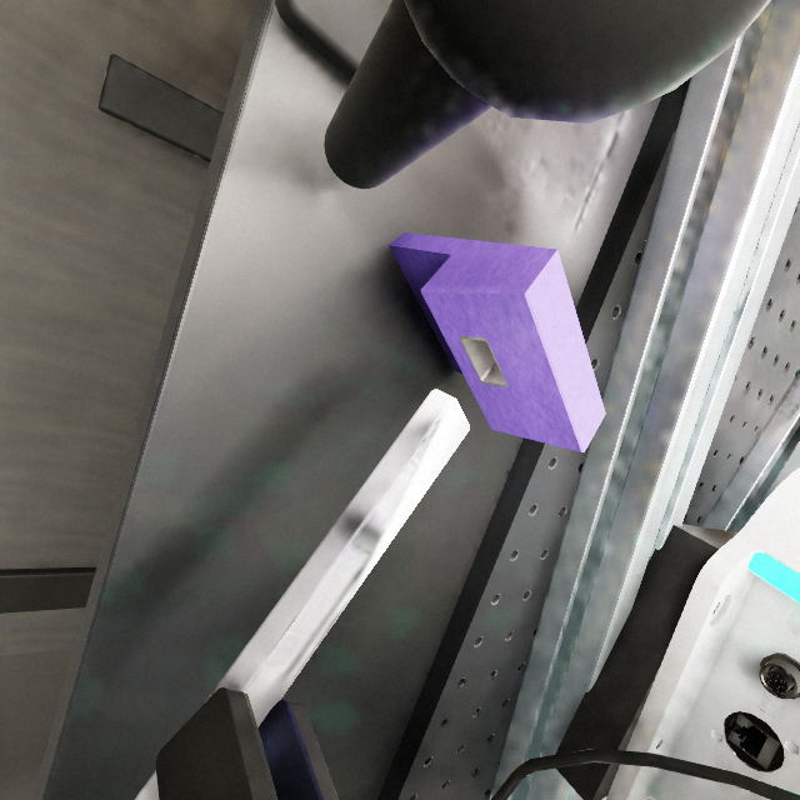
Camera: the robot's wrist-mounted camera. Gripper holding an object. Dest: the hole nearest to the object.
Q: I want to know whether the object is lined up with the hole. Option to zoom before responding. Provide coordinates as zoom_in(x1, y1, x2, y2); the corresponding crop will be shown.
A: zoom_in(260, 310, 620, 670)
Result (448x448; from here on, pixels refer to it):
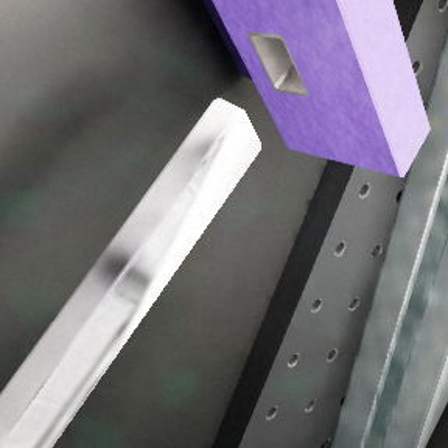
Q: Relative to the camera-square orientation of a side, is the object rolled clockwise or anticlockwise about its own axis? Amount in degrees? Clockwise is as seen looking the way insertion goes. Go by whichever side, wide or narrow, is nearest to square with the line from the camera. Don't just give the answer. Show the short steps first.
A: Across its leading end, its midline runs from (228, 111) to (256, 125)
Square to the camera, that would run from (227, 108) to (256, 129)
So it's rolled about 32° anticlockwise
Answer: Anticlockwise, 32 deg
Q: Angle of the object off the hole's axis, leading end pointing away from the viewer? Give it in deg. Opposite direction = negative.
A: -12
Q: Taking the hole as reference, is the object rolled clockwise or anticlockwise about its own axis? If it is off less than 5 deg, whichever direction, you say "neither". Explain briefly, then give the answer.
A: Across its leading end, its midline runs from (228, 111) to (256, 125)
Matched to the hole, that would run from (229, 113) to (254, 123)
So it's rolled about 11° clockwise
Answer: Clockwise
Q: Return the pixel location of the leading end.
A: (242, 118)
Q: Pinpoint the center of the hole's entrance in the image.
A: (278, 65)
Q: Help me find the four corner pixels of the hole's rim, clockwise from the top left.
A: (249, 35), (281, 38), (306, 94), (275, 88)
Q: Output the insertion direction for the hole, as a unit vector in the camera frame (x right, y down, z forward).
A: [0.57, -0.72, 0.39]
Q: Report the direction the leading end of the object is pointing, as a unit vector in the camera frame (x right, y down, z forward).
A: [0.59, -0.79, 0.19]
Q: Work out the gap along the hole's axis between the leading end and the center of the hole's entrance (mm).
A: 16.4 mm
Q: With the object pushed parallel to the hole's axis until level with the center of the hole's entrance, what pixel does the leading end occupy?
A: (280, 66)
